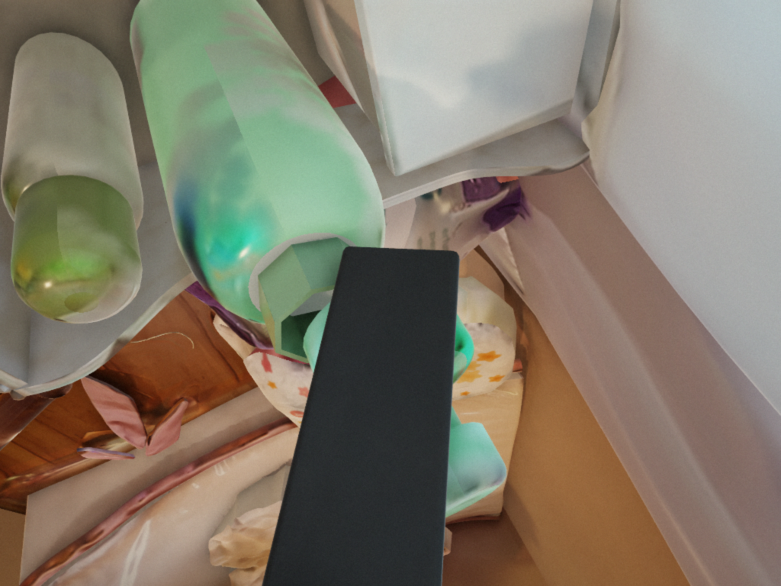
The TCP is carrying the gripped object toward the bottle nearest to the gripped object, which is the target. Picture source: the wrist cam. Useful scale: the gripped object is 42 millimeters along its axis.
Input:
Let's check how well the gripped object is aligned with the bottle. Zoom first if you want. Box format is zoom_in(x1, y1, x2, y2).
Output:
zoom_in(220, 180, 620, 580)
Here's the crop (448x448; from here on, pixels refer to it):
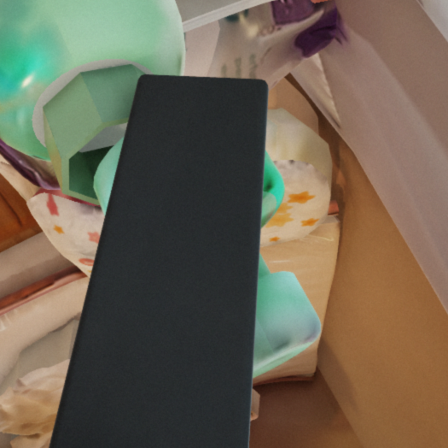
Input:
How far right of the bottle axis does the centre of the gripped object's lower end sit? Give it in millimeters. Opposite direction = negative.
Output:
8.8
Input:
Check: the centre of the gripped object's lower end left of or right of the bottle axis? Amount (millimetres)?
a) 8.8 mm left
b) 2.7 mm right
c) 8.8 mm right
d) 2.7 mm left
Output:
c
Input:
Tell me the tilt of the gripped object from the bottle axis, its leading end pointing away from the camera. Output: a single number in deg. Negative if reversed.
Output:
-5
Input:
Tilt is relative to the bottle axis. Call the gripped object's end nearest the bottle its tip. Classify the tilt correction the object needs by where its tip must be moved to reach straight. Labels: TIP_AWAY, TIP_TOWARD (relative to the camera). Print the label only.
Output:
TIP_AWAY
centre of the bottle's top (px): [126, 161]
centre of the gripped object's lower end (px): [172, 158]
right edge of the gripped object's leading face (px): [246, 122]
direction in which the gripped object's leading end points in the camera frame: [-0.41, -0.75, 0.51]
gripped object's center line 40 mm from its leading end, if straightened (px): [270, 344]
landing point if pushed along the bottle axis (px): [165, 144]
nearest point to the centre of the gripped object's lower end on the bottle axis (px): [132, 175]
